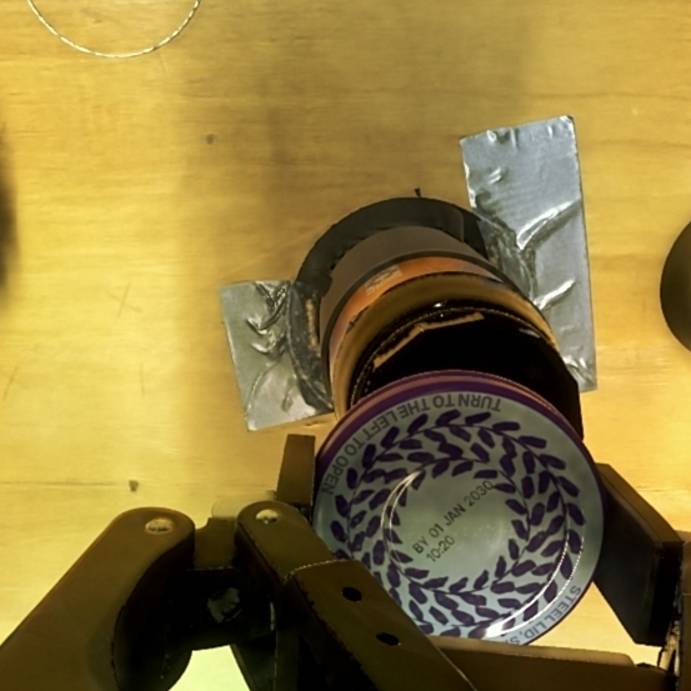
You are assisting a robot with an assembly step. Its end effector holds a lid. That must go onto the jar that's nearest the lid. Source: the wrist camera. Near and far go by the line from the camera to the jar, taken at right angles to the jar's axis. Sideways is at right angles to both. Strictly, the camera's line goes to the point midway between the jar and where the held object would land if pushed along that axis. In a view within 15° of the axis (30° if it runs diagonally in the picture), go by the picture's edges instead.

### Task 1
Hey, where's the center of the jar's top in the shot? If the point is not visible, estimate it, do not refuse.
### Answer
(469, 430)
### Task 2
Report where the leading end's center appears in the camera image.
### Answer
(449, 510)
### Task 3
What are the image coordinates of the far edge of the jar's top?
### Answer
(509, 524)
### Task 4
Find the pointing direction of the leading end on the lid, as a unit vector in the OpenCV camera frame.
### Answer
[0.03, -0.18, 0.98]
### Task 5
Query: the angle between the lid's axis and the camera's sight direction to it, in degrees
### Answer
28°
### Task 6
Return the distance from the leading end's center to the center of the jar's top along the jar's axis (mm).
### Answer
25.0 mm
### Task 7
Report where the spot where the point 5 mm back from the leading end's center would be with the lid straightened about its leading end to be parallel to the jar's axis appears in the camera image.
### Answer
(453, 522)
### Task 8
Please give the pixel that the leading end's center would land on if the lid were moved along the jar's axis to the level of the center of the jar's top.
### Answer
(432, 462)
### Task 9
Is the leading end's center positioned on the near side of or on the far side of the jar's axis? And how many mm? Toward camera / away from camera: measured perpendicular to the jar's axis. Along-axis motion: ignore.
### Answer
far side, 4.4 mm
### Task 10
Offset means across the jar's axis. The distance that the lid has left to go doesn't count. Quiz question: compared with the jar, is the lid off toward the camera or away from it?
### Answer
Away from it
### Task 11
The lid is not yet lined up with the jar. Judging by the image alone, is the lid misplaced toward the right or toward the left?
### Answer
Toward the left
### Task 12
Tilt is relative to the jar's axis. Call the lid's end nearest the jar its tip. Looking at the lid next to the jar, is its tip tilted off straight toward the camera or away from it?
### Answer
Its tip is tilted off away from the camera.
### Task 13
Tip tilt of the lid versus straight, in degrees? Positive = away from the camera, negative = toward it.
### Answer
+3°
